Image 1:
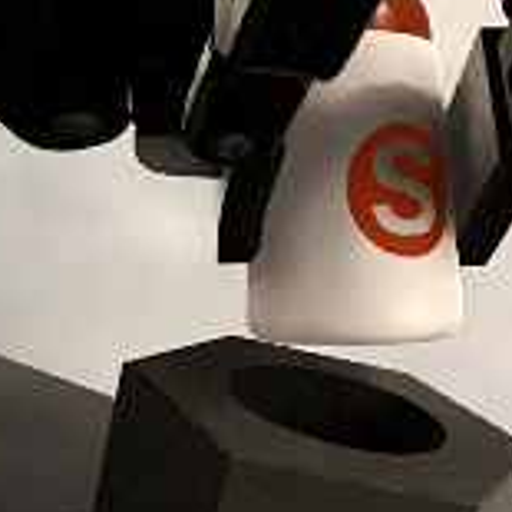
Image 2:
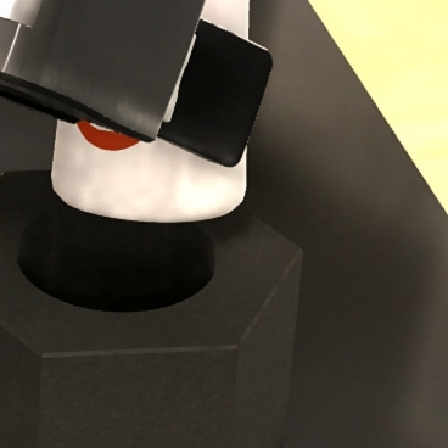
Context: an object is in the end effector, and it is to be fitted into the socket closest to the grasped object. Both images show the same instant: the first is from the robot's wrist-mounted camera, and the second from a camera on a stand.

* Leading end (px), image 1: [354, 339]
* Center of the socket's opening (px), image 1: [337, 406]
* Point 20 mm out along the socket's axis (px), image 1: [369, 283]
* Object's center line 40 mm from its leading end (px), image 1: [346, 88]
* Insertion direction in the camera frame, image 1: [-0.20, 0.93, 0.30]
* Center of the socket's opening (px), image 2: [116, 254]
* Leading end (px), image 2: [147, 202]
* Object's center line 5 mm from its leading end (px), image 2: [149, 174]
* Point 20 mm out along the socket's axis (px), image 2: [122, 159]
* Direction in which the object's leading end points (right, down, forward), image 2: [-0.06, 0.96, 0.29]
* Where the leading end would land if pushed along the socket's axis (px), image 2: [144, 247]
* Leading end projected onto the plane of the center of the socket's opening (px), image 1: [339, 396]
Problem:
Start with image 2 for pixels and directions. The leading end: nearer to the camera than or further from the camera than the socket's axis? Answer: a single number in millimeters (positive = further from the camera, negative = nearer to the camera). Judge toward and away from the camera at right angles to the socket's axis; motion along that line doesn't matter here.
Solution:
2.9
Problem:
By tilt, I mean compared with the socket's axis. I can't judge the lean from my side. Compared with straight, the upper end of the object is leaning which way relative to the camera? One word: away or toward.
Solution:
away
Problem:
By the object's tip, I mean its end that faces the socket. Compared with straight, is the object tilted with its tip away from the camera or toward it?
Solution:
It's tilted with its tip toward the camera.
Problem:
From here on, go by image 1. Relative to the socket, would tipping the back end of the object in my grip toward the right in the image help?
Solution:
Yes
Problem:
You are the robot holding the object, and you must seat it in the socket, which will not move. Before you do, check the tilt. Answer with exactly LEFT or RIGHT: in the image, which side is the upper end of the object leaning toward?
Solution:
LEFT
